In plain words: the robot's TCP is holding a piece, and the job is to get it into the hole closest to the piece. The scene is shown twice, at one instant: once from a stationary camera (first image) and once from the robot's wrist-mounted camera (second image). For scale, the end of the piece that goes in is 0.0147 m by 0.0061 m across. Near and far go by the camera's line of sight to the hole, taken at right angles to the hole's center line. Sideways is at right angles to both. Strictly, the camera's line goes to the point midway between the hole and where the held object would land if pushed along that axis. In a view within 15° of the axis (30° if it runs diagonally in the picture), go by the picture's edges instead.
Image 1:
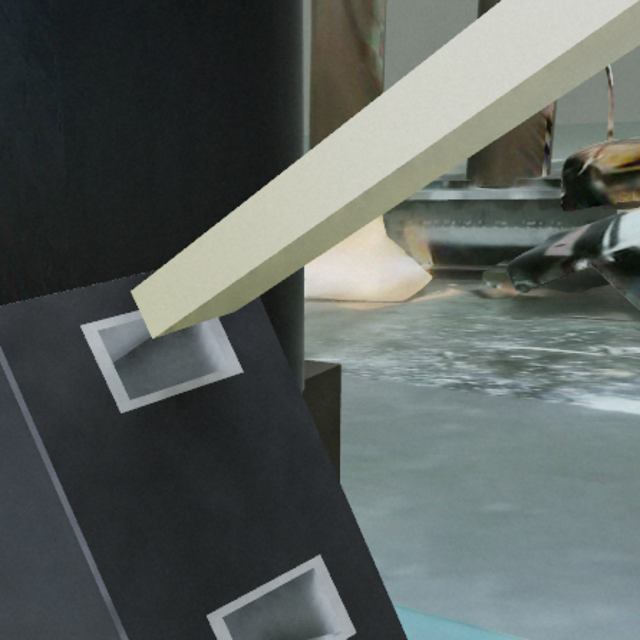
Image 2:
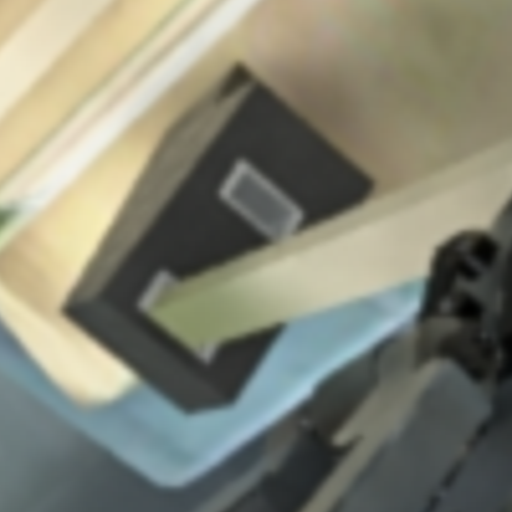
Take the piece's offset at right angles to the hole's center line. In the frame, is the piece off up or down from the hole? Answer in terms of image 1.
up
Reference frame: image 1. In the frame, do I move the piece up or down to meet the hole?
down
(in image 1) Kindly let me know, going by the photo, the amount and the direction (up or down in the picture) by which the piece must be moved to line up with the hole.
Down, 3.5 mm
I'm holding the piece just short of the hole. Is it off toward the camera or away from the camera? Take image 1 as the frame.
It's off away from the camera.
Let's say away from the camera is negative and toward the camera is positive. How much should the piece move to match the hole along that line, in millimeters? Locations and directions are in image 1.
+3.0 mm
